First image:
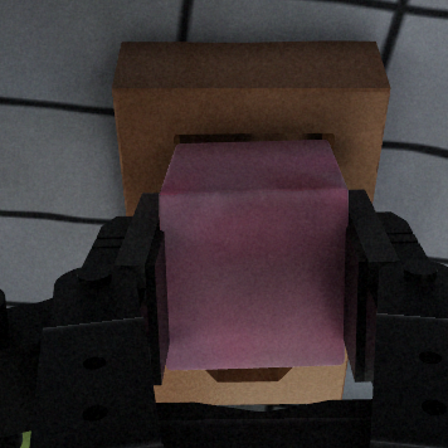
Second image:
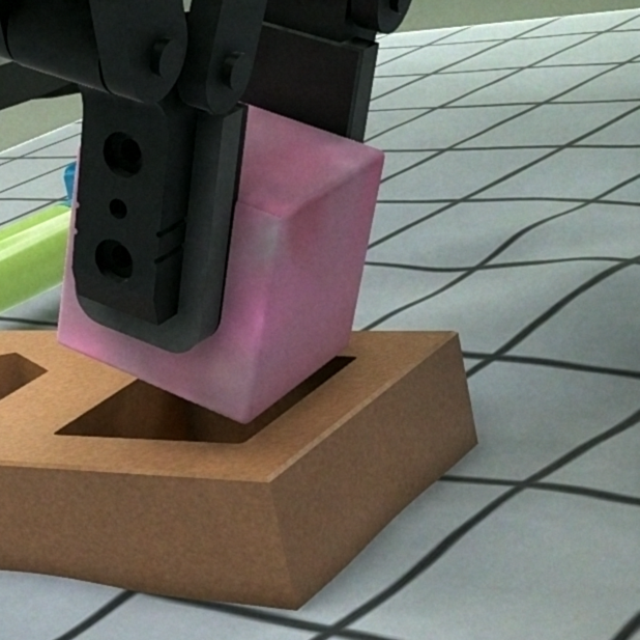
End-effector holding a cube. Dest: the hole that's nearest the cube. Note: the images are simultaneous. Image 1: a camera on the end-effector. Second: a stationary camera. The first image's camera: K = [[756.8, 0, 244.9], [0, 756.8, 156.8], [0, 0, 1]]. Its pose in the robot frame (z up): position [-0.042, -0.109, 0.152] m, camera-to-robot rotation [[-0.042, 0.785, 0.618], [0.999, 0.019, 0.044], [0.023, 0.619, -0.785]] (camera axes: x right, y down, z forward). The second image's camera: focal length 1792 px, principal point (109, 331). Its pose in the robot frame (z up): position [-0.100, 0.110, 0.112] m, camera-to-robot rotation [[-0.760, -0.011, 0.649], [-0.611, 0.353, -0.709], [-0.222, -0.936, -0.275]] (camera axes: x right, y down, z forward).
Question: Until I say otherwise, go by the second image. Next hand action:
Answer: Swing the cube's rear end 18° to the left and 13° away from the viewer, pivoting on its leading end. Move the cube 1.4 mm to the left and 1.0 mm away from the viewer. Then slide it straight in.
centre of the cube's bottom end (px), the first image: (253, 216)
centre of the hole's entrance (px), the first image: (252, 197)
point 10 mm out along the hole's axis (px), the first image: (253, 227)
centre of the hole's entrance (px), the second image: (206, 395)
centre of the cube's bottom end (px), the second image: (204, 346)
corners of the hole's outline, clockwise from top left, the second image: (50, 434), (175, 353), (360, 355), (242, 444)
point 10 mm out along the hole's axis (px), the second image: (193, 336)
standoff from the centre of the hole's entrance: 8.4 mm
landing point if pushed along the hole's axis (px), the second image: (215, 395)
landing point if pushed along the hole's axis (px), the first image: (252, 192)
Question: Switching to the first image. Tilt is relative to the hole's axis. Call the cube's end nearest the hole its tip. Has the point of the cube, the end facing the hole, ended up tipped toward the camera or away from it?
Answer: Away from it
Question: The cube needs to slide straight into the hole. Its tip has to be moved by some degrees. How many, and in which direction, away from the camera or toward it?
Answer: 22 degrees, toward the camera.
